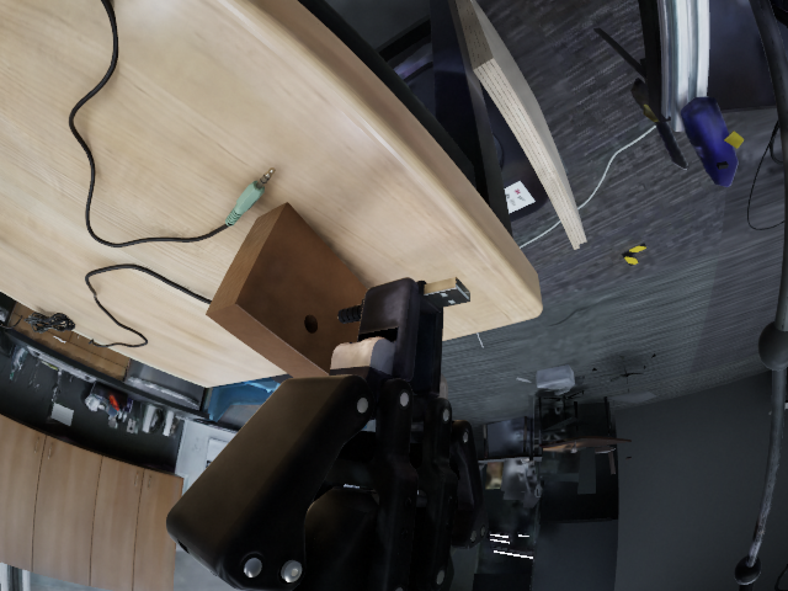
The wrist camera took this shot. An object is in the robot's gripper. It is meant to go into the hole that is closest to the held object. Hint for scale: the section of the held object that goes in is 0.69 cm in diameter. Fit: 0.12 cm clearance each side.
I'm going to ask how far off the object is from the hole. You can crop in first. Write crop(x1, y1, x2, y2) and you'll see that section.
crop(270, 260, 400, 390)
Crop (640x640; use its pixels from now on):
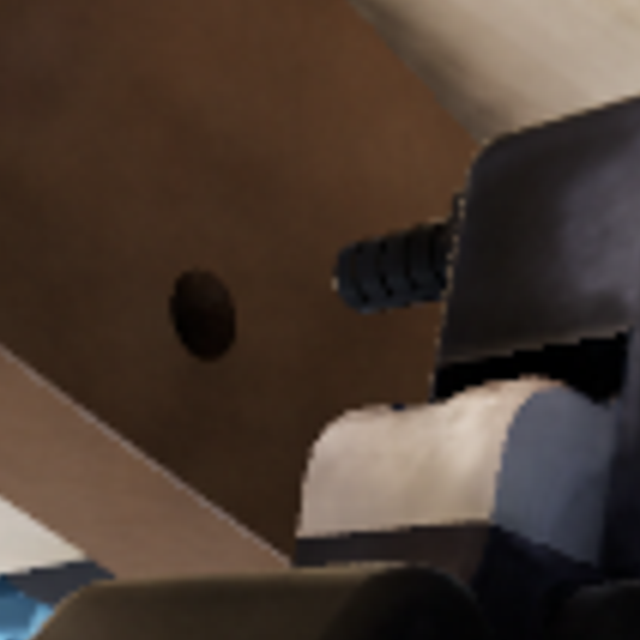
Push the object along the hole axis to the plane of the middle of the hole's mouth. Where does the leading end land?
(183, 317)
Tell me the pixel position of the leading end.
(355, 278)
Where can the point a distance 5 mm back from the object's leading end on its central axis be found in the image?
(397, 269)
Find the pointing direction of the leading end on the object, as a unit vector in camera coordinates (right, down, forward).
[-0.82, 0.20, 0.54]
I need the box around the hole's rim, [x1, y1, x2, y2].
[170, 268, 235, 361]
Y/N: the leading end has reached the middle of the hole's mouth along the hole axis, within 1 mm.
no
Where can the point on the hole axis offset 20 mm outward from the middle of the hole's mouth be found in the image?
(363, 279)
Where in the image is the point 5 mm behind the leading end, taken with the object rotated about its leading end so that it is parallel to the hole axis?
(400, 269)
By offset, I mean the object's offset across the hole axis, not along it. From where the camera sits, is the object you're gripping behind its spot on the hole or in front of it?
In front
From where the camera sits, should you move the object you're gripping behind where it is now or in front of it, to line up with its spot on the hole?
Behind
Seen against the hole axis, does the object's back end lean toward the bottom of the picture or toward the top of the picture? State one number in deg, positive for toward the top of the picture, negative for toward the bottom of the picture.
0
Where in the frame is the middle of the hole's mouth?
(203, 314)
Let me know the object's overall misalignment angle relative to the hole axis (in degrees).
4
